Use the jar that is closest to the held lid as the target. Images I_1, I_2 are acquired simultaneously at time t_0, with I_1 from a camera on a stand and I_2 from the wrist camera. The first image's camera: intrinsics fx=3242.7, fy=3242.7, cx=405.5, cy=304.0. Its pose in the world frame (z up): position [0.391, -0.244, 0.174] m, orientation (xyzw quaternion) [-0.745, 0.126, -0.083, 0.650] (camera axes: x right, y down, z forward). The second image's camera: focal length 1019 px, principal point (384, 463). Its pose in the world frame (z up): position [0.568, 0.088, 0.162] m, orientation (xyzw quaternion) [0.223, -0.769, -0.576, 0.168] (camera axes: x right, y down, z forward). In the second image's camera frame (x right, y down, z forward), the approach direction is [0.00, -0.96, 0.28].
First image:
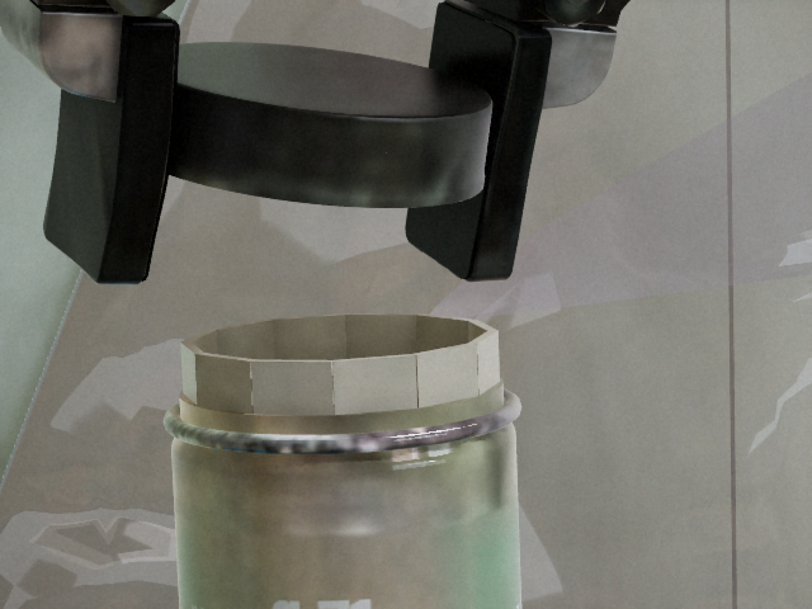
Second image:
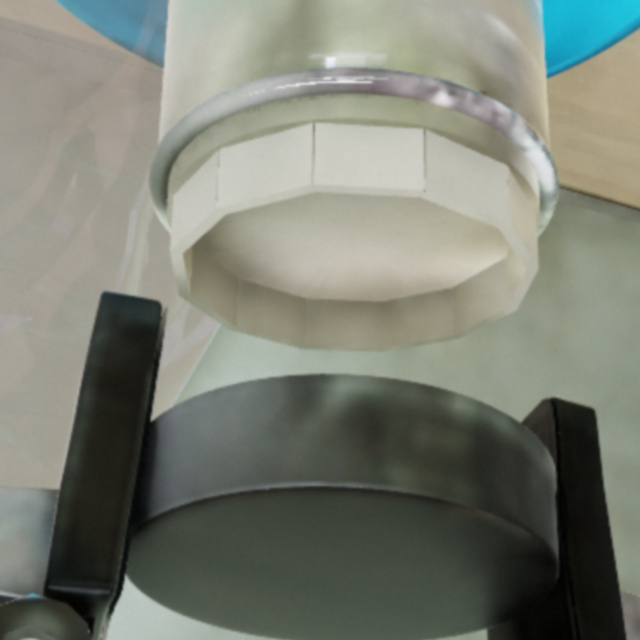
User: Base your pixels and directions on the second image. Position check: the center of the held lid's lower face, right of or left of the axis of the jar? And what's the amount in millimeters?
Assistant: 0.9 mm left

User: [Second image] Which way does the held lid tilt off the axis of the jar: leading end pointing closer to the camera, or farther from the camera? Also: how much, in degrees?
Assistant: 10.9 degrees farther

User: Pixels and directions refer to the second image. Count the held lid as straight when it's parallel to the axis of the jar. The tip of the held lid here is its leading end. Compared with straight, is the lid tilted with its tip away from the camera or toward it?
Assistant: It's tilted with its tip away from the camera.

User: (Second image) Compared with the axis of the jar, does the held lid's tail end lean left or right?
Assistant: Left

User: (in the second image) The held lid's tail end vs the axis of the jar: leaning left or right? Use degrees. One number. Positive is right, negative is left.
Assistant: -1.6

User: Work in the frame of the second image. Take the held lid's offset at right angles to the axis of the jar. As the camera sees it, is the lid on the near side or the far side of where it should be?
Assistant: the far side

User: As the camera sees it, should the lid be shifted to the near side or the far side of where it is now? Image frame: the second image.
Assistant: the near side

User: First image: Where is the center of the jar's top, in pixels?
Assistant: (338, 336)

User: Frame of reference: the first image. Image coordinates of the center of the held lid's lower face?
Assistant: (305, 164)

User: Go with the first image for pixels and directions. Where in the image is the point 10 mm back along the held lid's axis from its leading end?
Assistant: (313, 94)

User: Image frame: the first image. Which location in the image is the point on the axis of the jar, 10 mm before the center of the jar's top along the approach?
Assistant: (335, 264)

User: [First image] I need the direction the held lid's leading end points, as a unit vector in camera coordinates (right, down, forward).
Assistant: [-0.12, 0.96, 0.25]

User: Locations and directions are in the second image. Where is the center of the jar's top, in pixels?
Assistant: (353, 282)

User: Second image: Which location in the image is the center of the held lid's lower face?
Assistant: (344, 484)

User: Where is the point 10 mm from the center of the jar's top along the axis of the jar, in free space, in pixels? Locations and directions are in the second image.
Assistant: (353, 359)

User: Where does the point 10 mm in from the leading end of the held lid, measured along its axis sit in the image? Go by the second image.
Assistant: (341, 562)

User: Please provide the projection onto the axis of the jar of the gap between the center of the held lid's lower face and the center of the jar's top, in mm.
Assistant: 23.6

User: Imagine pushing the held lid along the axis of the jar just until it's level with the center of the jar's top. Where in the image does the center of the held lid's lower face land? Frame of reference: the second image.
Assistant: (346, 303)

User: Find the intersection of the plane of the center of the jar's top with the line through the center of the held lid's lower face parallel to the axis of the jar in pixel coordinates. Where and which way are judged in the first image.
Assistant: (312, 332)

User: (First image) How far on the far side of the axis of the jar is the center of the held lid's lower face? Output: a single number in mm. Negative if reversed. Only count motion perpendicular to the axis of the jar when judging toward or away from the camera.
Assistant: 4.8

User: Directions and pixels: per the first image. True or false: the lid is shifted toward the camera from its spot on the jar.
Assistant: False
